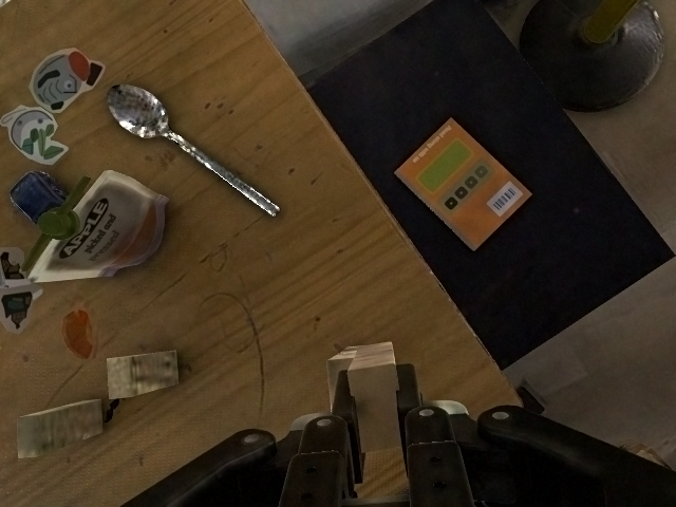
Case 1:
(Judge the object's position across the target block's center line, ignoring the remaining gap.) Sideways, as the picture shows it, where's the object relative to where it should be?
Too far right

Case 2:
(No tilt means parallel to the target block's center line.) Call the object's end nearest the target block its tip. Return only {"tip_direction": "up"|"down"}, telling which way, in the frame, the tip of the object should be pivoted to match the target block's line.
{"tip_direction": "down"}

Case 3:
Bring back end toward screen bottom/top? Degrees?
Toward screen top, 2°

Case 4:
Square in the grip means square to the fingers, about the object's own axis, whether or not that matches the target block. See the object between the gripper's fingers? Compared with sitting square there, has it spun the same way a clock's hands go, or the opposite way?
It has spun the opposite way to a clock's hands, by 3°.

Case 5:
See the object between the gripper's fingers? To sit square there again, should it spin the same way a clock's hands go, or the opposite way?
It should spin the same way as a clock's hands, by 3°.

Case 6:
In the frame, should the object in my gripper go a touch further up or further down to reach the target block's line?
down

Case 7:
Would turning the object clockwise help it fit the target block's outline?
Yes.

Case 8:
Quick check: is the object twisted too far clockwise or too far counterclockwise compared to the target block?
counterclockwise

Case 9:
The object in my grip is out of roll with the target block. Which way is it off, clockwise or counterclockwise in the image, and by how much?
Counterclockwise, by 3°.
